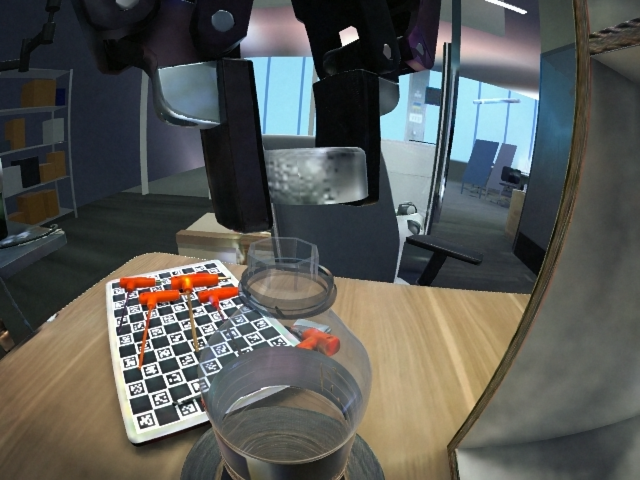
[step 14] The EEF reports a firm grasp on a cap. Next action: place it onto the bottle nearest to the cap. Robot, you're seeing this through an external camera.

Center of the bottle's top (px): (283, 249)
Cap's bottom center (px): (313, 194)
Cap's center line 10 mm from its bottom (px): (312, 153)
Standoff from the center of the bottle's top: 18.1 mm
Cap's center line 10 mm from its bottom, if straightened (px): (317, 153)
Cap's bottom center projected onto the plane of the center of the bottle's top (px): (309, 261)
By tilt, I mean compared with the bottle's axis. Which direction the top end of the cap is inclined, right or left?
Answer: It is inclined to the left.
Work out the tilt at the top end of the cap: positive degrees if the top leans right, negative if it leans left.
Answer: -6°
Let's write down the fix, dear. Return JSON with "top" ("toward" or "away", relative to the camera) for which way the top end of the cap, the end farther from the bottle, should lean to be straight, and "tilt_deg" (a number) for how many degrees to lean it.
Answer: {"top": "toward", "tilt_deg": 3}
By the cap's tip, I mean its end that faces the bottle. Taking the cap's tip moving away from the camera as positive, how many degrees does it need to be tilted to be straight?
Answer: 3°
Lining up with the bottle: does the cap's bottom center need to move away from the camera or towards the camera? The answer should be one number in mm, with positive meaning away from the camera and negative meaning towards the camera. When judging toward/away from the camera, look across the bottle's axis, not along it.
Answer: 7.2
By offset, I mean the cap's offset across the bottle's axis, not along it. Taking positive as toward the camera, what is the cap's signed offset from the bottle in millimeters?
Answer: +7.2 mm
